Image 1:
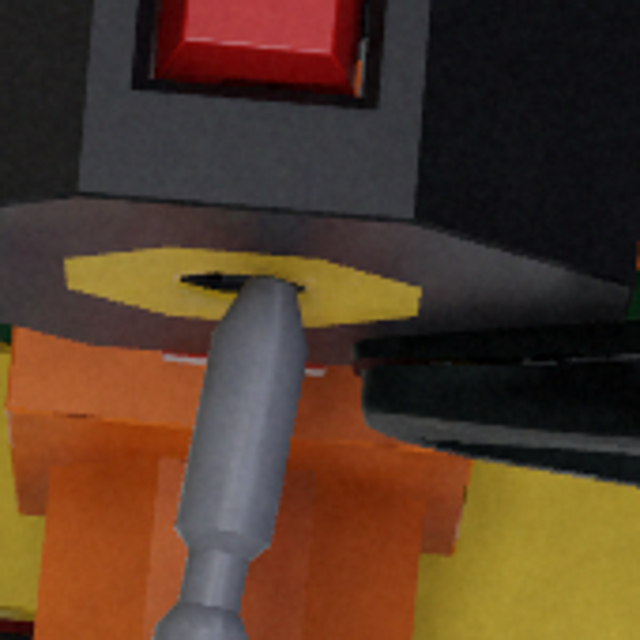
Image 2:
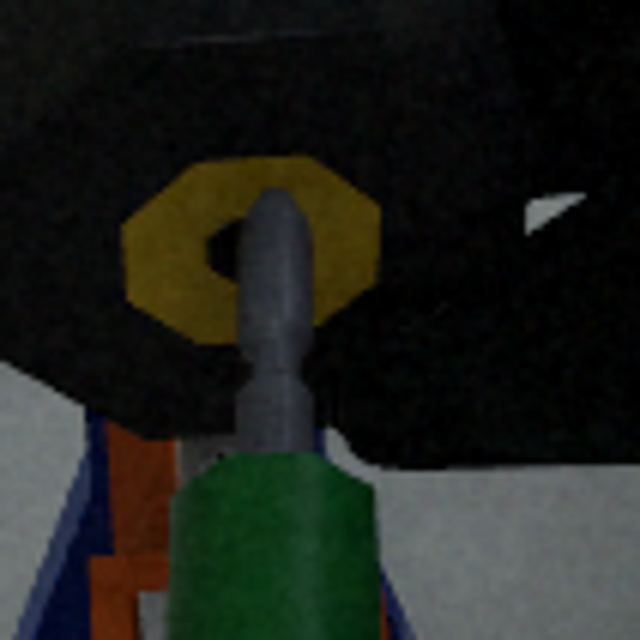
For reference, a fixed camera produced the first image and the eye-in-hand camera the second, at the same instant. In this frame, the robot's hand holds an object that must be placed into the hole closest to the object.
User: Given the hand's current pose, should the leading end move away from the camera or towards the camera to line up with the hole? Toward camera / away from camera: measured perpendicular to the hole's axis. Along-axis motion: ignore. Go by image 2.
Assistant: Away

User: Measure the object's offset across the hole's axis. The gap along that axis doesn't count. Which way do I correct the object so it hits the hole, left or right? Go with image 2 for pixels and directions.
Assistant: left

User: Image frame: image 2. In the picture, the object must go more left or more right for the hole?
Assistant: More left

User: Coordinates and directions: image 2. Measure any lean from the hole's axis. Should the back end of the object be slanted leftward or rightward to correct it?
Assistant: It should be slanted rightward.

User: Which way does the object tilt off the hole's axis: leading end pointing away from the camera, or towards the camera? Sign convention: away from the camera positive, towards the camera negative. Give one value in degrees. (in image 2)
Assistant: 0
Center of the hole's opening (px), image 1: [243, 286]
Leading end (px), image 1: [272, 279]
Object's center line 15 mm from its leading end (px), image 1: [226, 517]
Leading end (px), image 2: [275, 197]
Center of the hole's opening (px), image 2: [252, 252]
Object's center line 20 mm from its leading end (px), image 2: [275, 378]
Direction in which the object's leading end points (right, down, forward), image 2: [-0.02, -0.76, 0.65]
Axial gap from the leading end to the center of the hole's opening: 1 mm
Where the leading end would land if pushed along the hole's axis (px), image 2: [273, 191]
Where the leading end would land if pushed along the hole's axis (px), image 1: [273, 266]
